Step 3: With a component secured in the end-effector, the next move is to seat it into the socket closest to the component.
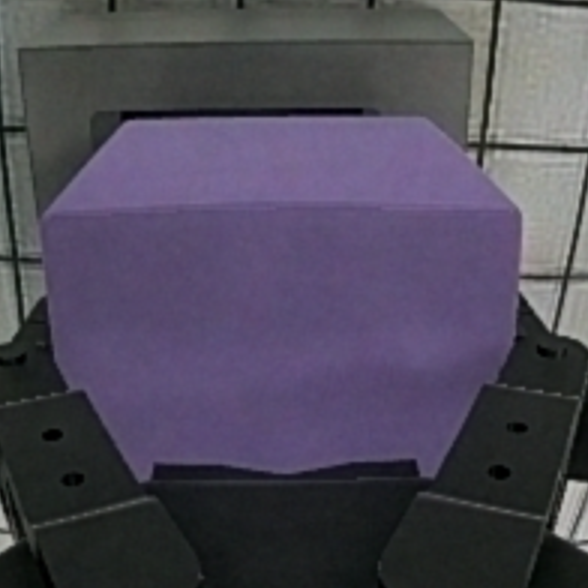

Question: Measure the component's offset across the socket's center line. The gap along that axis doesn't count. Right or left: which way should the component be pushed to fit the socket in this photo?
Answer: It should be pushed to the left.
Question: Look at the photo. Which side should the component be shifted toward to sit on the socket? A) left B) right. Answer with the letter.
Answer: A
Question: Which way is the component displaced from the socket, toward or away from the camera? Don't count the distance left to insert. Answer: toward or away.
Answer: toward
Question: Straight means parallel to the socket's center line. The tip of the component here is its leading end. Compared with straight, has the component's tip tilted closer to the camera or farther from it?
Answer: Farther from the camera.
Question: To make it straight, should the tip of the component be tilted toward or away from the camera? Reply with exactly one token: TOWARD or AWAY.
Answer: TOWARD
